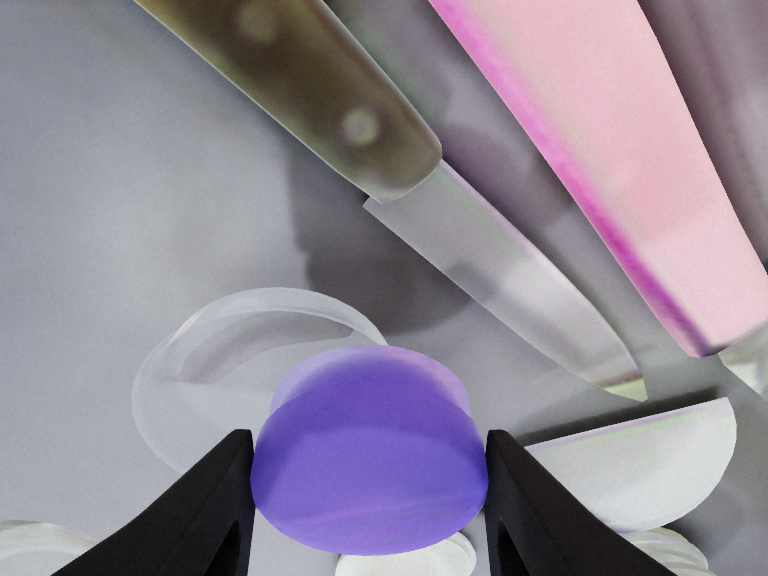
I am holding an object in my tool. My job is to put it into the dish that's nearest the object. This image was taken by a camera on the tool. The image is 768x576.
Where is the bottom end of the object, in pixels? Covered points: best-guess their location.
(370, 413)
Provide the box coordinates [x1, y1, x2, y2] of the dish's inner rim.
[140, 312, 411, 493]
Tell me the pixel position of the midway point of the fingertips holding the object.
(369, 456)
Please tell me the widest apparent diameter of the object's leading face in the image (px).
198 px
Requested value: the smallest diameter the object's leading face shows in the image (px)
125 px
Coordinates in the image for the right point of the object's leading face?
(468, 417)
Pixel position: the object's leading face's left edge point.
(271, 409)
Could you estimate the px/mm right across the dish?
4.8
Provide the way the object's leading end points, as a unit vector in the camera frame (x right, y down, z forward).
[0.00, -0.65, 0.76]
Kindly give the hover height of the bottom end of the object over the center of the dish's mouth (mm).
10.8 mm
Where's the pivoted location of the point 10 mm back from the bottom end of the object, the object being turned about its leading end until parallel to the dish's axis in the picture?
(373, 455)
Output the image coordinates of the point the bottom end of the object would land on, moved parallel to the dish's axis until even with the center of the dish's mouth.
(368, 372)
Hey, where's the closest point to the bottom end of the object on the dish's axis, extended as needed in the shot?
(275, 455)
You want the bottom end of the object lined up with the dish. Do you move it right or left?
left
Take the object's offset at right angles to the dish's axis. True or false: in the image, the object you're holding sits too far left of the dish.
False
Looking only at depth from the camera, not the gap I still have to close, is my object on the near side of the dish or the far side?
It's on the near side.
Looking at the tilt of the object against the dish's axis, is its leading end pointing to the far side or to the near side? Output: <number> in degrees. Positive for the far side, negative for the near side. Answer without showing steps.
-3
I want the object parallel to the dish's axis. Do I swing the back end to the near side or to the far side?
near side
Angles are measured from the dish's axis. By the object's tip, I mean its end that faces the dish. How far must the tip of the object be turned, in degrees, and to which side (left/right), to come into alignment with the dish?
3 degrees, left
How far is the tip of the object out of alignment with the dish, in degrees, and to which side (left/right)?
3 degrees, right
